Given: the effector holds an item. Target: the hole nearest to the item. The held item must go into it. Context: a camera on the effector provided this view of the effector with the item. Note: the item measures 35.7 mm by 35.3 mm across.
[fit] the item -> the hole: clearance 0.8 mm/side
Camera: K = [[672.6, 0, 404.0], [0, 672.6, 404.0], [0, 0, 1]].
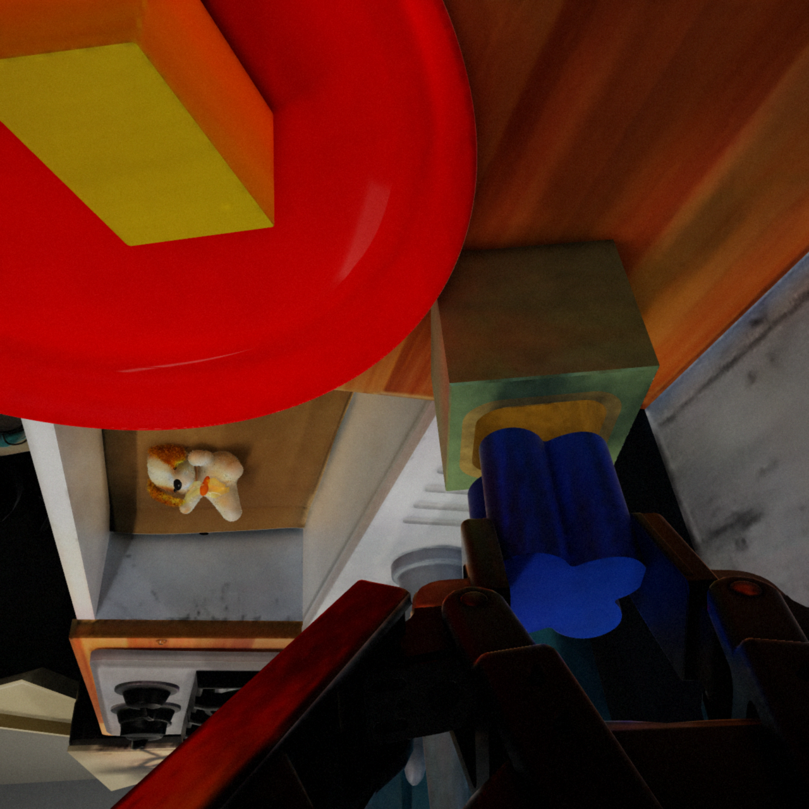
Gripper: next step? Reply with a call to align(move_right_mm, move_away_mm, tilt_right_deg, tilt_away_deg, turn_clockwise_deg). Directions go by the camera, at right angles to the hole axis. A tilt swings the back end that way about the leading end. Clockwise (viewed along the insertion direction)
align(2.4, 2.4, 0, 14, -8)
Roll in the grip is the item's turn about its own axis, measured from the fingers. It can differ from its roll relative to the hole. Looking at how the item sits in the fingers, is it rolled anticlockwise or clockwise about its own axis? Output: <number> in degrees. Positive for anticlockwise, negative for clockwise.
-8.8
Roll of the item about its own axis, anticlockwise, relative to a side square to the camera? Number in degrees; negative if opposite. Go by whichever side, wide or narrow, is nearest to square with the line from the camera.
-20.3
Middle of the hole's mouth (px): (536, 439)
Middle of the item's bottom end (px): (535, 474)
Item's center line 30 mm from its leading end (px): (553, 565)
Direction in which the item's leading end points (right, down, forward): [0.00, -0.67, 0.74]
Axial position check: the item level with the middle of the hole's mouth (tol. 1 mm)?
No
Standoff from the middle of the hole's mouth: 12.4 mm
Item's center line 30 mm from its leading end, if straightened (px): (557, 578)
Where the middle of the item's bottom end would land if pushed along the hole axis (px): (527, 436)
